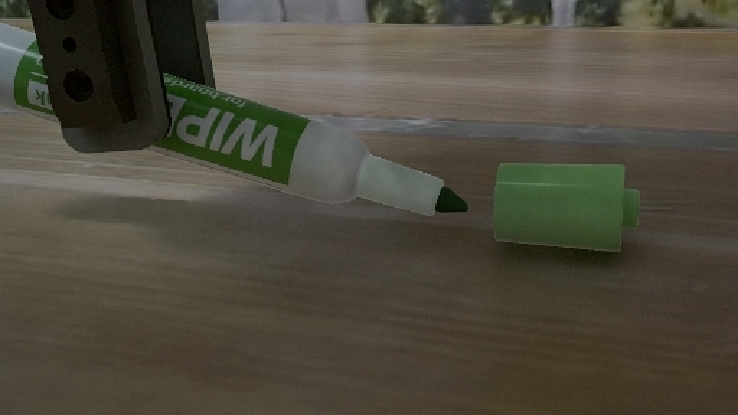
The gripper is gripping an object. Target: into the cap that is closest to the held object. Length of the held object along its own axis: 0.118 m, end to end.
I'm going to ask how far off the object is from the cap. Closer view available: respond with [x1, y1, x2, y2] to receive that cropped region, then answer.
[350, 110, 560, 320]
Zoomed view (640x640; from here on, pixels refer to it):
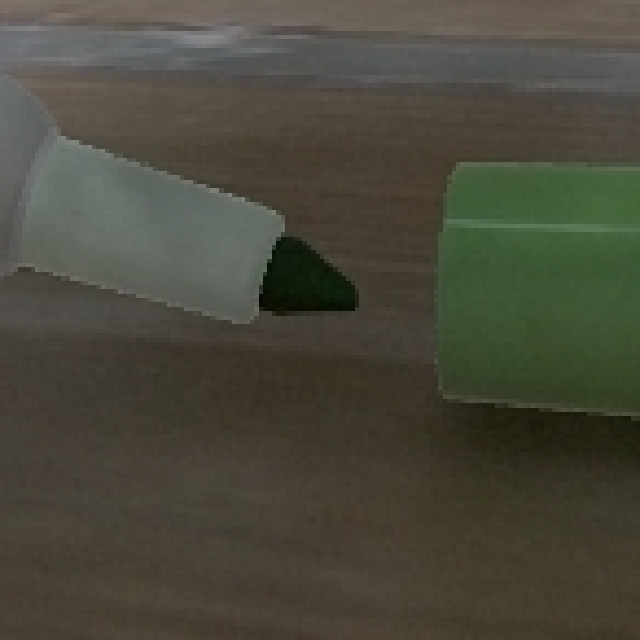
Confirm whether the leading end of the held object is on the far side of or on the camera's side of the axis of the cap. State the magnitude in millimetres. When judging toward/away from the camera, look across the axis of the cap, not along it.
Can't tell exactly from this view: probably between 1.0 mm to the camera's side and 9.0 mm to the far side. I'd look again from closer, or from another side.
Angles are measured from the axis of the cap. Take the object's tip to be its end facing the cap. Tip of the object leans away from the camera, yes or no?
Yes
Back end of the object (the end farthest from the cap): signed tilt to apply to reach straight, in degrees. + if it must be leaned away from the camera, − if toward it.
4°
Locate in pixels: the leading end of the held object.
(360, 301)
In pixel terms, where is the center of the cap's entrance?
(451, 281)
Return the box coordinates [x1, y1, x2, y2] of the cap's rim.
[437, 180, 464, 382]
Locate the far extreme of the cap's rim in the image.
(463, 282)
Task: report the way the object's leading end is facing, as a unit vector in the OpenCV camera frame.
[0.94, 0.29, -0.17]
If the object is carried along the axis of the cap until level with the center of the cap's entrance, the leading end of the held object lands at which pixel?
(451, 306)
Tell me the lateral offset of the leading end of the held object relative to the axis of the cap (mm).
1.7 mm
